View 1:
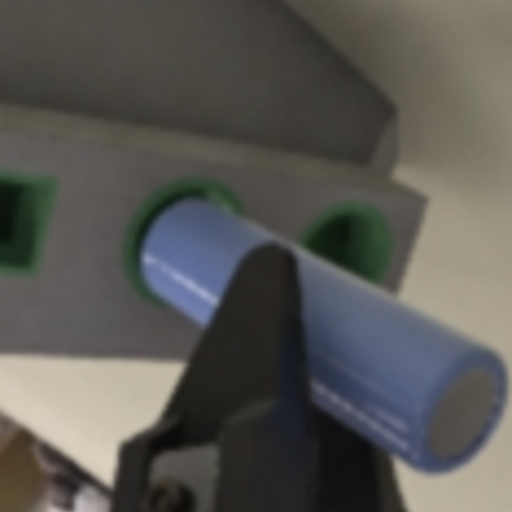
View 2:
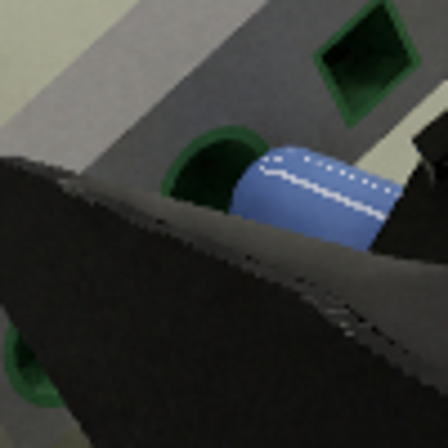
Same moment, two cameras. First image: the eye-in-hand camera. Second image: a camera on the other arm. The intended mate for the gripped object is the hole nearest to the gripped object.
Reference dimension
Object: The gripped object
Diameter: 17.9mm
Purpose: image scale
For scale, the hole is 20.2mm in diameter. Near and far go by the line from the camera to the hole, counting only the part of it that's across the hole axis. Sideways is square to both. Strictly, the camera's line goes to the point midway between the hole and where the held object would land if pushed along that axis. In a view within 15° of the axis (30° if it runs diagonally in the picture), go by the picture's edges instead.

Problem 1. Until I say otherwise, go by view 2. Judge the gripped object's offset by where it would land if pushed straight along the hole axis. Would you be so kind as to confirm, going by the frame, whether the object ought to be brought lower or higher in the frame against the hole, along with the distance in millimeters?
Lower, 3 mm

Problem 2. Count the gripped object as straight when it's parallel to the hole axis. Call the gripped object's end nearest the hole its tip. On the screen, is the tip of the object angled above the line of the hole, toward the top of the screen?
Yes

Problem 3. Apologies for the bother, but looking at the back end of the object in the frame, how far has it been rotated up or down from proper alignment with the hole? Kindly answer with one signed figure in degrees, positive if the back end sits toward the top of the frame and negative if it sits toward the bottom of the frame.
-6°

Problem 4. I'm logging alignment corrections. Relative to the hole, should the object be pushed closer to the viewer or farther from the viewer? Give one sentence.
It should be pushed closer to the viewer.

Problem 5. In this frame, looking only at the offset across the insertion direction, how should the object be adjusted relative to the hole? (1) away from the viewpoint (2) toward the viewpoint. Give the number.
2
